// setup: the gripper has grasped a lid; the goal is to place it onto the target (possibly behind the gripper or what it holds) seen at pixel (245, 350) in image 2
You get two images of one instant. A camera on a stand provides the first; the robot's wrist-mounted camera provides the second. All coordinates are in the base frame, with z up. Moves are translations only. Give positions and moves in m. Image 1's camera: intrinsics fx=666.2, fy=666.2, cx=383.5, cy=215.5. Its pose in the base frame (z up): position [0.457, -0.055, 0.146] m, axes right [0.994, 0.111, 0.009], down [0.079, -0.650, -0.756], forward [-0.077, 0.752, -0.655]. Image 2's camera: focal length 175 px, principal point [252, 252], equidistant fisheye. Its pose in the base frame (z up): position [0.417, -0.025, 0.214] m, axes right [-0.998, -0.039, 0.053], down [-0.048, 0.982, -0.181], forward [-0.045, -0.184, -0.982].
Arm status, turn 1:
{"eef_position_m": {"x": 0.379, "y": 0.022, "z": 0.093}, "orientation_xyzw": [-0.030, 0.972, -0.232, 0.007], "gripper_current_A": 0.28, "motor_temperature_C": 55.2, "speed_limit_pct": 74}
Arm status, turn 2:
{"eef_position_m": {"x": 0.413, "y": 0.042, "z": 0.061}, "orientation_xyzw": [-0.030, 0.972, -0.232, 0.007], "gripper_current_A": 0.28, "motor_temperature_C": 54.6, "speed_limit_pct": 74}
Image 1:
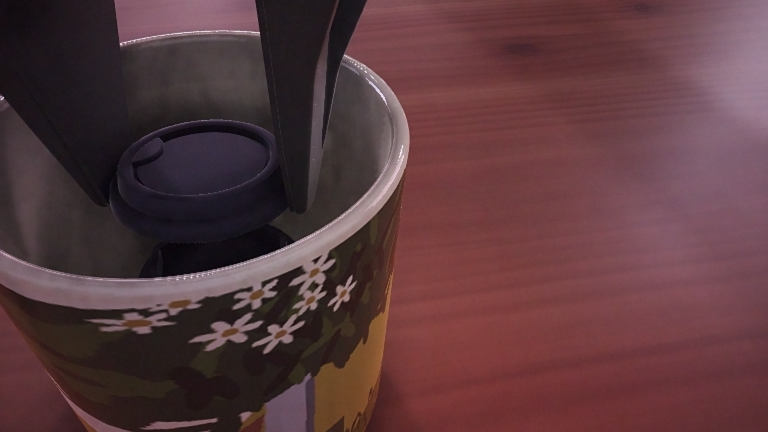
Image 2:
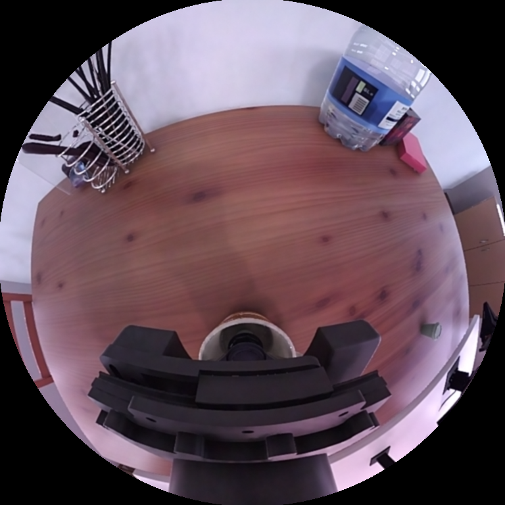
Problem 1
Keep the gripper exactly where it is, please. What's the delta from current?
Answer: {"x": 0.000, "y": 0.000, "z": 0.000}

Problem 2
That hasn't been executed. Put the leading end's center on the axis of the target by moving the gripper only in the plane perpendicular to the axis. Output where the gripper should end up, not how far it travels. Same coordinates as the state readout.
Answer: {"x": 0.414, "y": 0.039, "z": 0.061}

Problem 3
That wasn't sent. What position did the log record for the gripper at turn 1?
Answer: {"x": 0.379, "y": 0.022, "z": 0.093}
